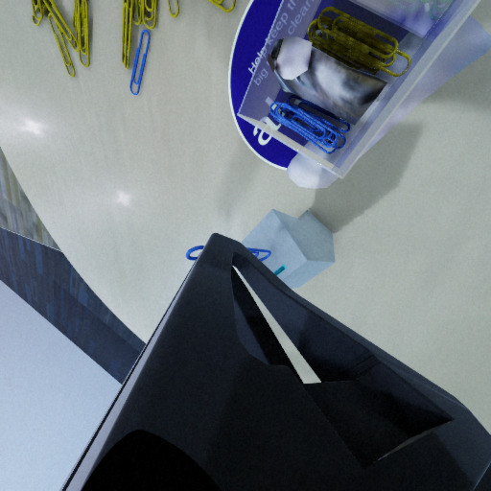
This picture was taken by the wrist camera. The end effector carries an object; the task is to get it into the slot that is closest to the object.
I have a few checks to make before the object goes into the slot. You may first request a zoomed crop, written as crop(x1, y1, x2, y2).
crop(230, 200, 330, 300)
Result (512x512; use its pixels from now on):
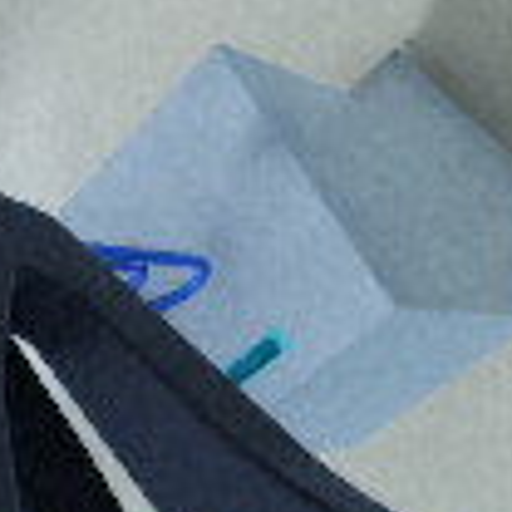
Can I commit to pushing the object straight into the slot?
Not yet. Turn the object 3.0 degrees counterclockwise, as seen from its back end. Shift the object 9 mm down in the image and 4 mm closer to the camera. Then slide it straight in.
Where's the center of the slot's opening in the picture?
(238, 372)
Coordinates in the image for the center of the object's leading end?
(194, 287)
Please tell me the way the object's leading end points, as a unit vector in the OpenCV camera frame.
[0.68, 0.08, 0.73]
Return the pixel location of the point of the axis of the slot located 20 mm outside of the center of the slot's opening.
(118, 375)
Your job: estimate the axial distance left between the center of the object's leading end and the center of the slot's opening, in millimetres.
3 mm
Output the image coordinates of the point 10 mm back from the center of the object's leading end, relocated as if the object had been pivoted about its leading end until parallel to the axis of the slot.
(136, 283)
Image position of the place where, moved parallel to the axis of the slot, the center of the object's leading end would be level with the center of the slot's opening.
(208, 289)
